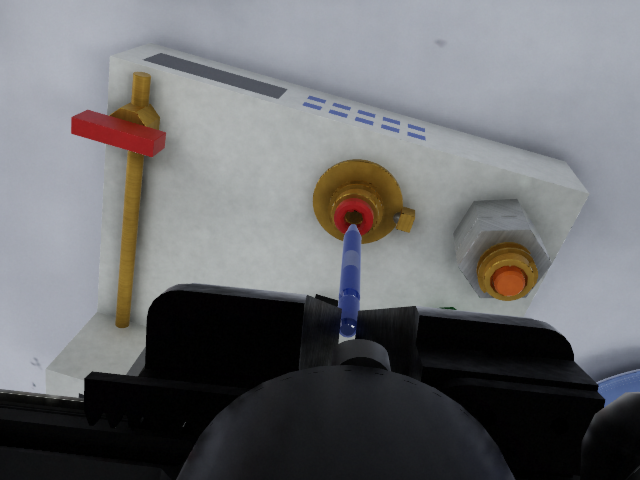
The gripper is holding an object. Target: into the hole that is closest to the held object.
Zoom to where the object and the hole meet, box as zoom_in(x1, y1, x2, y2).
zoom_in(300, 180, 400, 280)
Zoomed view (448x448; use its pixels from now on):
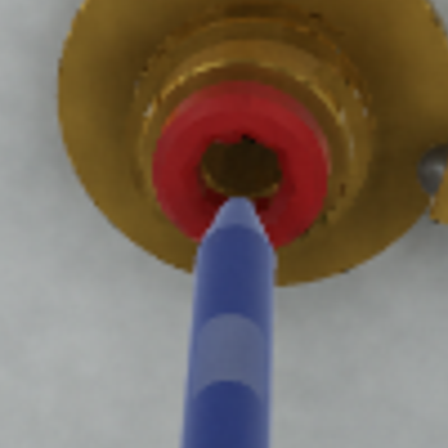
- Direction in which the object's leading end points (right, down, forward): [0.08, -0.46, 0.89]
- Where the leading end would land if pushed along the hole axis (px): (240, 202)
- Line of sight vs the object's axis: 26 degrees
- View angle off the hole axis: 26 degrees
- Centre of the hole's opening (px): (238, 180)
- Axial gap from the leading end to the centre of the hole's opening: 2.3 mm
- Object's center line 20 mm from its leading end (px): (233, 304)

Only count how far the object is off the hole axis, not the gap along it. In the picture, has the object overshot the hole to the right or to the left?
It has overshot to the right.

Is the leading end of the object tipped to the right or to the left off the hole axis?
Left

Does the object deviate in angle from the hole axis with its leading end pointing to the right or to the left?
Left

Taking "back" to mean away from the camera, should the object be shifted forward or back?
forward

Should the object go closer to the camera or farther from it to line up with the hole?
Closer
